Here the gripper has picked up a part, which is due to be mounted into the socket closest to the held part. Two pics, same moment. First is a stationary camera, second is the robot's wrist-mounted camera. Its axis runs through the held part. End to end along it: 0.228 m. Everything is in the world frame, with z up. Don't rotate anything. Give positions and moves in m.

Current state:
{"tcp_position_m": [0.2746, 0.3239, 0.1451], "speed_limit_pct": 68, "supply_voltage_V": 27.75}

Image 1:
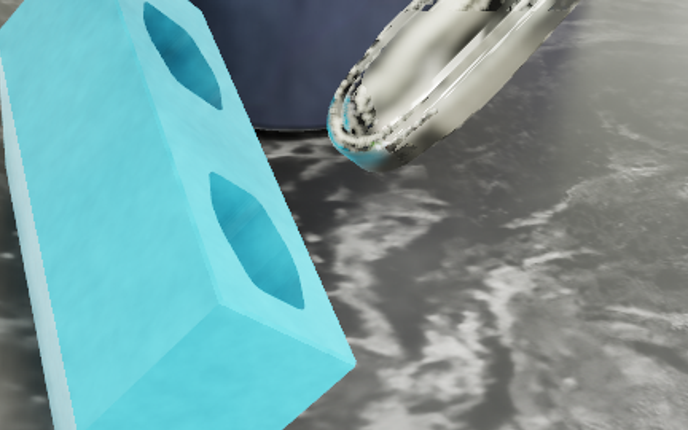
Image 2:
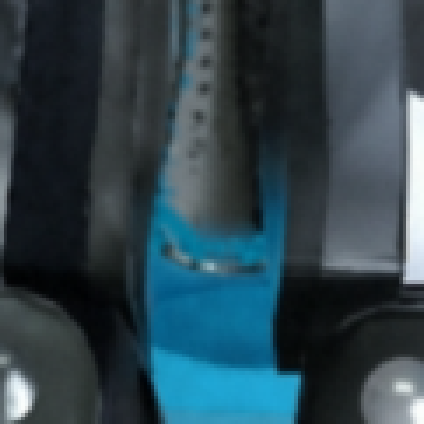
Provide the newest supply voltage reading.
27.75 V
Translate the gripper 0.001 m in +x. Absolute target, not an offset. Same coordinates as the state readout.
[0.2756, 0.3239, 0.1451]
